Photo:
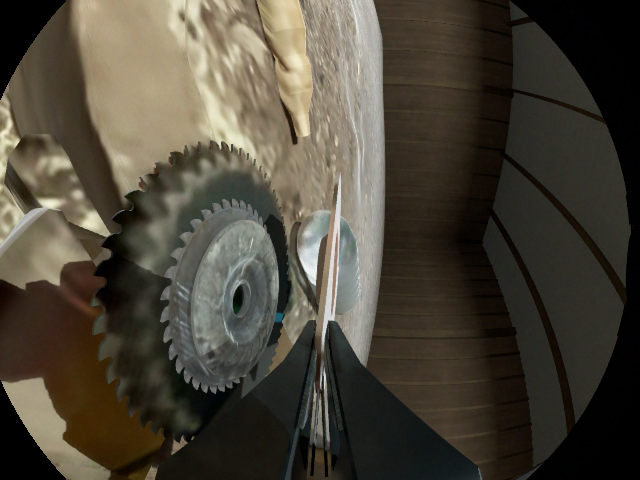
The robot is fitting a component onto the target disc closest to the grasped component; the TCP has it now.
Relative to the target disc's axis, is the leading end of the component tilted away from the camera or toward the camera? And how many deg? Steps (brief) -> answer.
If it were straight, the component would be seen about 77° from end-on
It's seen about 84° from end-on
Its back end leans 84 - 77 = 7° away from the camera, so its leading end points toward the camera
So: 7° toward
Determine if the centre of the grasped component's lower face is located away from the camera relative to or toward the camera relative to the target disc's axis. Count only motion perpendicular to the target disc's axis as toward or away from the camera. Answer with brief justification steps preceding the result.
Leading end at (320, 271), target disc at (248, 297)
Gap along the axis ≈ 37.0 mm
Pushed straight on, it lands at (262, 266)
Its miss has a component of 10.7 px away from the camera
Scale that way ≈ 0.79 px/mm
Offset = 10.7 / 0.79 = 13.5 mm
So: Away
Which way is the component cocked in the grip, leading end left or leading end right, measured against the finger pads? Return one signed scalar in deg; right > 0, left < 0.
-83
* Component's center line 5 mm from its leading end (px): (329, 272)
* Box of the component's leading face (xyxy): [315, 235, 324, 307]
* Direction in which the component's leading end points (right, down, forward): [-0.99, -0.06, 0.11]
